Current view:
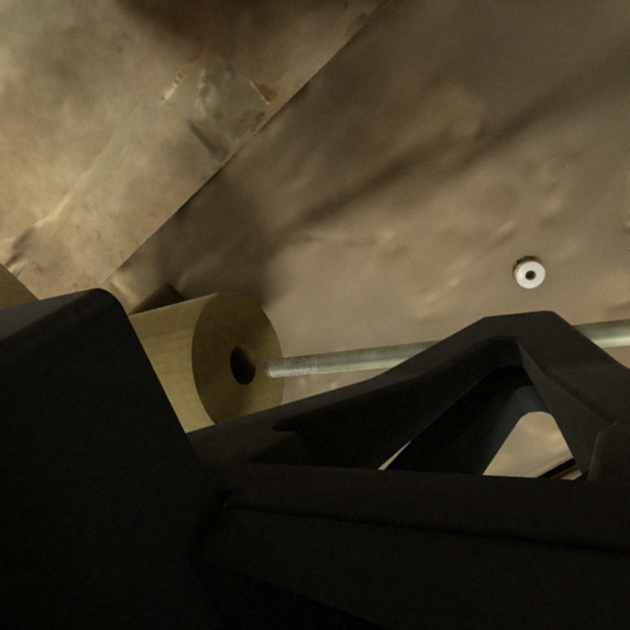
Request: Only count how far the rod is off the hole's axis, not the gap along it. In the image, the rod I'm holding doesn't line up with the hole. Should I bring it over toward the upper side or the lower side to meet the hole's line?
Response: upper

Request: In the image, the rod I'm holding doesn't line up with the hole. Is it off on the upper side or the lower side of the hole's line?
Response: lower

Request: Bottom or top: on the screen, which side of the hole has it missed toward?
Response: bottom

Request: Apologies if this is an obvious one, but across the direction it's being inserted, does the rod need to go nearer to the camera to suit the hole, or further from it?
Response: nearer

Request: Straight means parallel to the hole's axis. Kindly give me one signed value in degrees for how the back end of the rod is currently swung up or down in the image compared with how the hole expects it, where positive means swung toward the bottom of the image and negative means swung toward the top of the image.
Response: +3°
